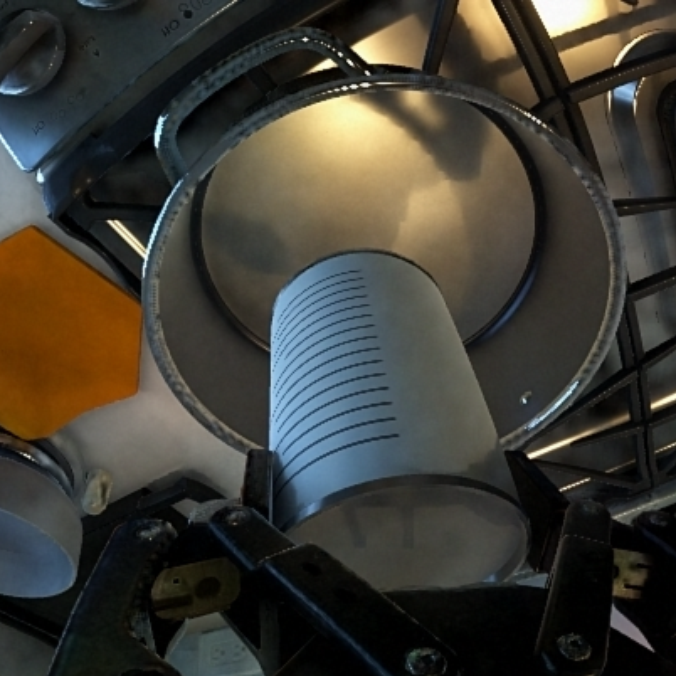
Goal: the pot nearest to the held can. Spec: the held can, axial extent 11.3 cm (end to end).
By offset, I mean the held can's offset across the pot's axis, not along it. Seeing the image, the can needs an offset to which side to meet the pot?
The right

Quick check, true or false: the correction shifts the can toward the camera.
False

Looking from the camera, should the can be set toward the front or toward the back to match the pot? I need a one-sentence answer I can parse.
It should be set toward the back.
